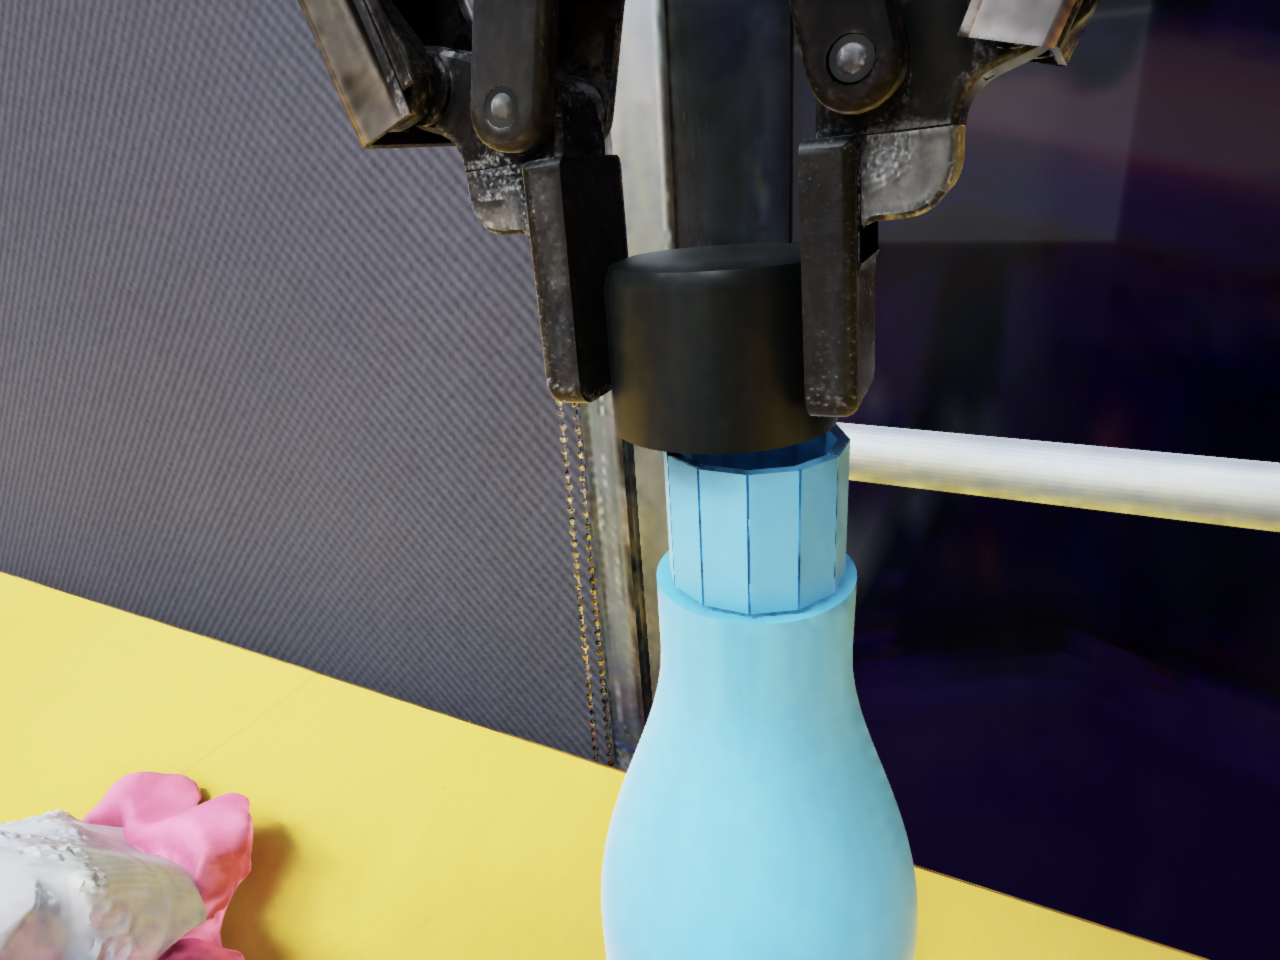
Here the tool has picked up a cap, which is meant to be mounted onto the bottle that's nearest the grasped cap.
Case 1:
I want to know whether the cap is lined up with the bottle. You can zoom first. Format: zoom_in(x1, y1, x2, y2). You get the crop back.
zoom_in(550, 170, 1020, 640)
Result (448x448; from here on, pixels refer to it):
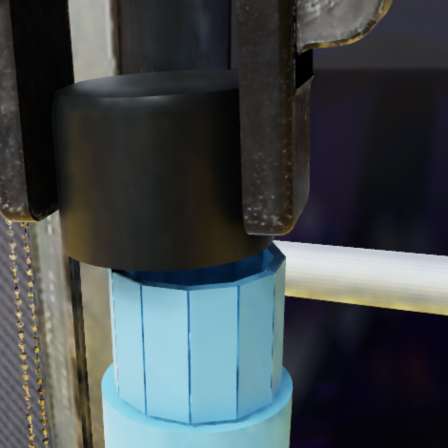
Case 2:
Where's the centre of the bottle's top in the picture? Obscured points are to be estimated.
(194, 255)
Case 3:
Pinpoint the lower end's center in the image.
(166, 239)
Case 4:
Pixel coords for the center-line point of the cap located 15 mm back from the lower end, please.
(163, 155)
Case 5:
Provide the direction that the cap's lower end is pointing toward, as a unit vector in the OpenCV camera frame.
[0.07, 0.94, 0.33]
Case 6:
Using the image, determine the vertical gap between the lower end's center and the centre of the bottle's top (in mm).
4 mm
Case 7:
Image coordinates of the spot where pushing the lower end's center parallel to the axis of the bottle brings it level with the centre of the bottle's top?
(167, 258)
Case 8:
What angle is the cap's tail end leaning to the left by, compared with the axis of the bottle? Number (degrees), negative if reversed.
1
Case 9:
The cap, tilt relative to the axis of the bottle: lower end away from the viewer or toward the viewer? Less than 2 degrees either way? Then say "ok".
Toward
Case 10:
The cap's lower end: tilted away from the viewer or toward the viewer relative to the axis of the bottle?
Toward
